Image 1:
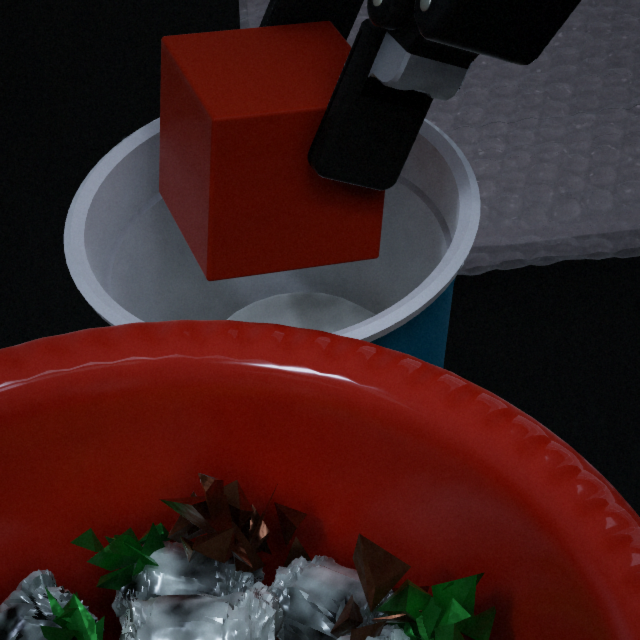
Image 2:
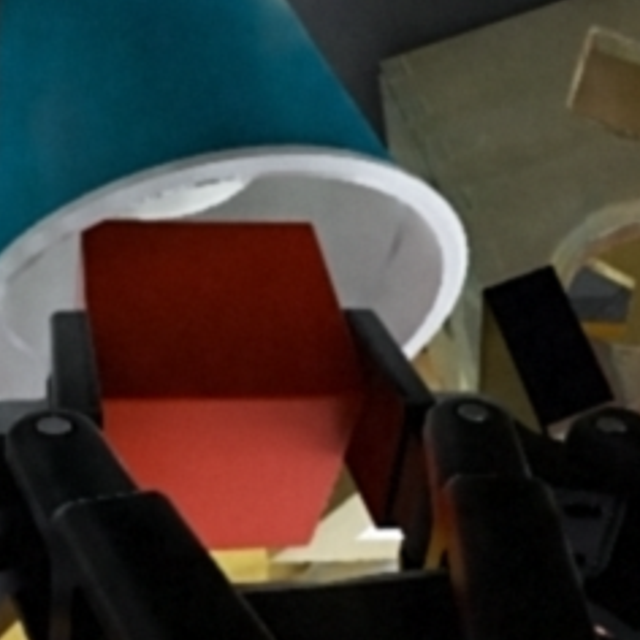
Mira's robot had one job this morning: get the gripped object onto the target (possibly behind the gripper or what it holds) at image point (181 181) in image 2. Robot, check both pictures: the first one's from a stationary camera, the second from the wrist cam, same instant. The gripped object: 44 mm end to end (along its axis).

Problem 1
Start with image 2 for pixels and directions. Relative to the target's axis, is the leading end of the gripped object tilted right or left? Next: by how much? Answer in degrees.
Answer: Right, 3 degrees

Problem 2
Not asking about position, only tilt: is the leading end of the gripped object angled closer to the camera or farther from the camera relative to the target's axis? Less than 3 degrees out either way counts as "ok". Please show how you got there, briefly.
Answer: If it were straight, the gripped object would be seen about 57° from end-on
It's seen about 44° from end-on
Its tail end leans 57 - 44 = 13° closer to the camera, so its leading end points farther from the camera
=> Farther
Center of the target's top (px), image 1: (291, 327)
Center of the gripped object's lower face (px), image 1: (266, 225)
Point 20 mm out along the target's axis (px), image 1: (283, 271)
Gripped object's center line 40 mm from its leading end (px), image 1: (274, 80)
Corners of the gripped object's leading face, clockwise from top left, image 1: (157, 192), (319, 172), (380, 259), (207, 283)
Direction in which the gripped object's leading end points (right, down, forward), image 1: [-0.06, 0.83, 0.56]
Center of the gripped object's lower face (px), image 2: (184, 305)
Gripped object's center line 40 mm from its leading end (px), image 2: (210, 465)
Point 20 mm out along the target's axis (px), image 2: (200, 253)
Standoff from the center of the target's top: 31.4 mm
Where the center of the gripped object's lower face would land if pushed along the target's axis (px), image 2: (156, 187)
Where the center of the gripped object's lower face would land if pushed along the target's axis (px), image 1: (279, 316)

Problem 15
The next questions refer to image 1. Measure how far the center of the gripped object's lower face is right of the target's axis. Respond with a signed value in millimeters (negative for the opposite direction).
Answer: -2.6

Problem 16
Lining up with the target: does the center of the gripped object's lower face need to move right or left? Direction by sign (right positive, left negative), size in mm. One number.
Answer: 2.6
